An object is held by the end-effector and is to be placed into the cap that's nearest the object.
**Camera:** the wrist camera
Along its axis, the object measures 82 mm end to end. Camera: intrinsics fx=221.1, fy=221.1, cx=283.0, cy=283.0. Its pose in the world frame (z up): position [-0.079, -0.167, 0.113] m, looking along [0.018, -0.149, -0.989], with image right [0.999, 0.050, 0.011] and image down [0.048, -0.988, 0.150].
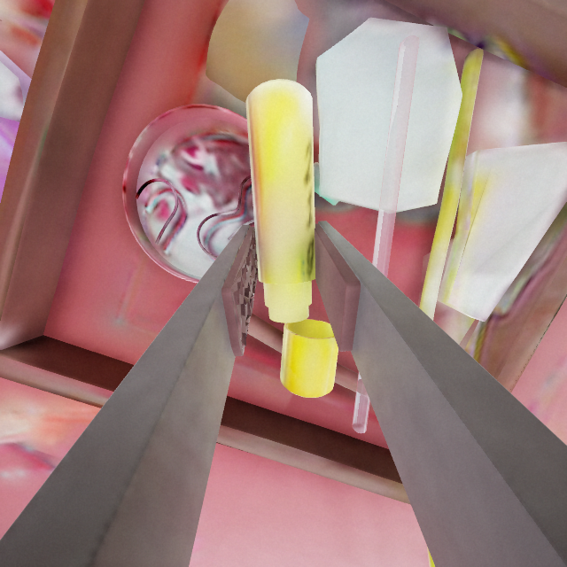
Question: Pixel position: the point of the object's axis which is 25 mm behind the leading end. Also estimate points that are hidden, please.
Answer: (286, 258)
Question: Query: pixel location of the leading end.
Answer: (289, 315)
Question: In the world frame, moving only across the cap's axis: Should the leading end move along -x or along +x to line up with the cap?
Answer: +x
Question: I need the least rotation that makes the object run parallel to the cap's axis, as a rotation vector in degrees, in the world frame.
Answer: [-1, 0, -7]
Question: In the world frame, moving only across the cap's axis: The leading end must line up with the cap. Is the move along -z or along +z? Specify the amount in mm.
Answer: 1 mm +z
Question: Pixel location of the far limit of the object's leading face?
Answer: (290, 309)
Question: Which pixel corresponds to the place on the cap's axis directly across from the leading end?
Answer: (312, 318)
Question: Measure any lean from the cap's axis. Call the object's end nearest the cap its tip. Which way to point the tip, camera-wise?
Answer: Toward the camera.
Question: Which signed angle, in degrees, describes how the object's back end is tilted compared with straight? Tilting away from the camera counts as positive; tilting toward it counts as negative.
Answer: -2°
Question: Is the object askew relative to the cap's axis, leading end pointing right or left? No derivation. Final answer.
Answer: Right
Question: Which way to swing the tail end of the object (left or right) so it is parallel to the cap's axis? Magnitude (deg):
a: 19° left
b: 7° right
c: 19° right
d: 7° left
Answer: b
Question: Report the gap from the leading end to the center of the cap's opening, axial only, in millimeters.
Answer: 5
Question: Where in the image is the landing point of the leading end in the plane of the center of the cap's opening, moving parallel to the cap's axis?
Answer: (288, 325)
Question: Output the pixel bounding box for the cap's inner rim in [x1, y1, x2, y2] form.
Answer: [287, 319, 336, 338]
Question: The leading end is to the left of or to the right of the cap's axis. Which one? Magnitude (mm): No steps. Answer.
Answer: 10 mm left
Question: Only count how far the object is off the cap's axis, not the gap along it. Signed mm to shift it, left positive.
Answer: -10 mm
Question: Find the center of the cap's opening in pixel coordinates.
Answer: (311, 328)
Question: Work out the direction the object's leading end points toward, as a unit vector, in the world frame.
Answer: [0.10, -0.99, -0.04]
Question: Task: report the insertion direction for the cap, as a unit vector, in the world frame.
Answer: [-0.02, -1.00, -0.02]
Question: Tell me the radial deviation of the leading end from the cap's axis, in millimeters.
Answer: 10
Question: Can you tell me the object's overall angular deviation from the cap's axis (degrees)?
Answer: 7
